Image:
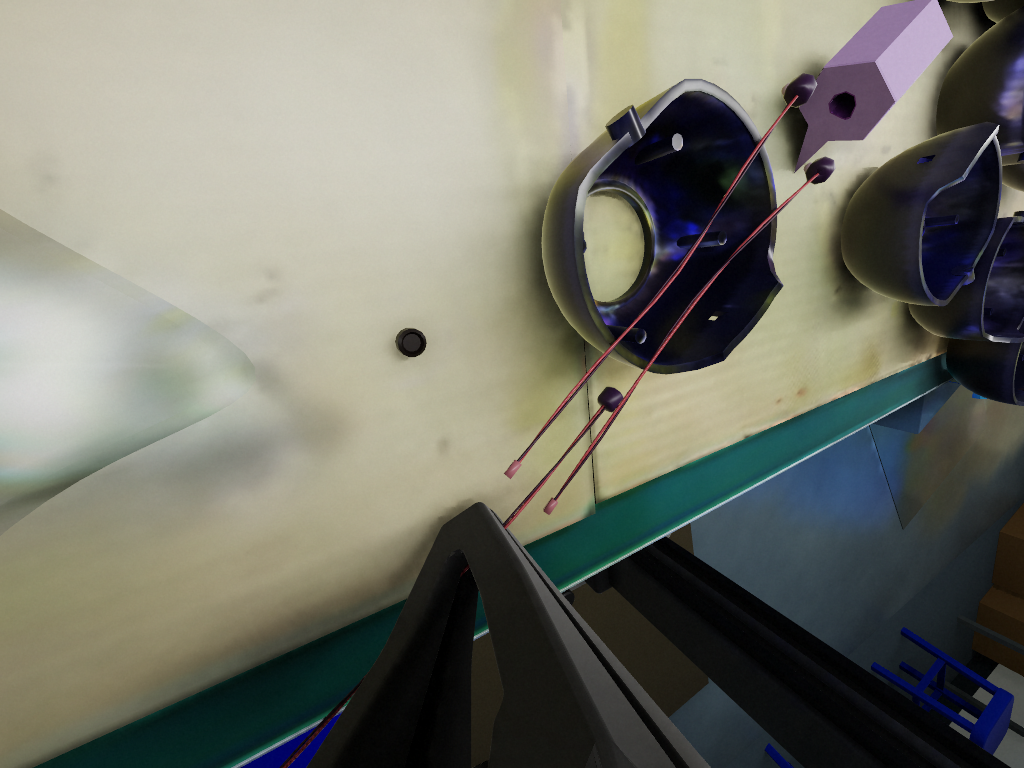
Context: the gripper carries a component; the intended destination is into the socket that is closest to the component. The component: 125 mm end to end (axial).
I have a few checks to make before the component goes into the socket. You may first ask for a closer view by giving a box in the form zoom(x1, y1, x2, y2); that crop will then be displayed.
zoom(450, 0, 990, 540)
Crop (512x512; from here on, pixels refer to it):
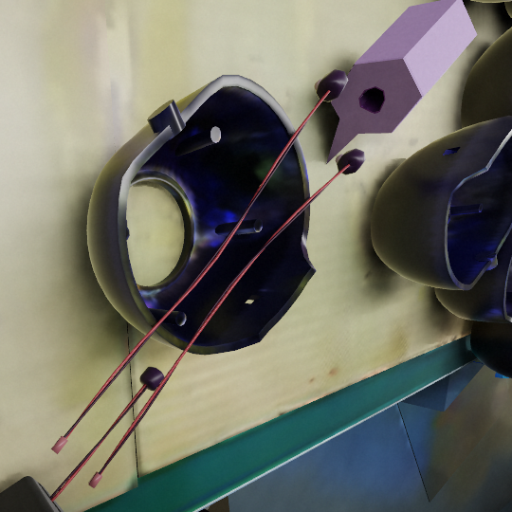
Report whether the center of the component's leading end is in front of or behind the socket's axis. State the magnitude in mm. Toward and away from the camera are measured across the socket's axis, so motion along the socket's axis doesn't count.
4.3 mm behind
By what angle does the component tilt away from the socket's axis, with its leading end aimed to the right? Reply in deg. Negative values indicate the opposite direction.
-0.6
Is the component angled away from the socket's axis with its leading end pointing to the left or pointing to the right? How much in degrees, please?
0.6° left
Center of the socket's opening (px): (373, 99)
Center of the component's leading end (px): (158, 372)
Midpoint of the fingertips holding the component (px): (17, 490)
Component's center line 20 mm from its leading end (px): (113, 423)
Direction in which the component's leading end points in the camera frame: [0.67, -0.71, 0.18]
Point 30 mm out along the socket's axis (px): (324, 152)
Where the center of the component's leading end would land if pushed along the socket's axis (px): (381, 122)
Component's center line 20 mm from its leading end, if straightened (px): (112, 423)
